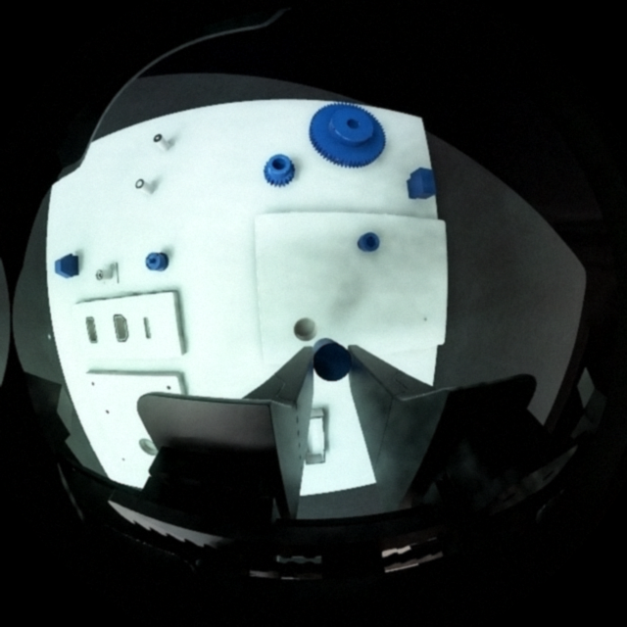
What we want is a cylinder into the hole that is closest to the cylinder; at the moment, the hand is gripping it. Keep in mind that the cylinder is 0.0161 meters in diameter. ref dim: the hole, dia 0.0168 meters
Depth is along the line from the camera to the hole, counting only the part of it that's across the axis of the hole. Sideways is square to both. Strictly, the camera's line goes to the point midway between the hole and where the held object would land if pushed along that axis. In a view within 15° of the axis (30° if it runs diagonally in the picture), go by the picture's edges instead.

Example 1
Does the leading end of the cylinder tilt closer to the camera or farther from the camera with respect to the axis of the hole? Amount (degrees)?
farther, 15°

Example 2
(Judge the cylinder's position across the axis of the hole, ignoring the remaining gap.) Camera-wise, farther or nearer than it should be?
Farther

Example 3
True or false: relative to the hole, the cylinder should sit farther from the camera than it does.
False

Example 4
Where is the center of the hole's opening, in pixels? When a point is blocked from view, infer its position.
[306, 329]

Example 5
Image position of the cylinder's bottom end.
[325, 351]

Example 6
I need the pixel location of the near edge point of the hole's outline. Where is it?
[300, 319]

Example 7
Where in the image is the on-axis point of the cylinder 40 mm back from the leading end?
[330, 359]

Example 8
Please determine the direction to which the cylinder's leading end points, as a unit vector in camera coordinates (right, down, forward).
[-0.01, 0.06, 1.00]

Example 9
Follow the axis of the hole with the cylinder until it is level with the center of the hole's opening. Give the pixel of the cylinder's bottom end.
[318, 340]
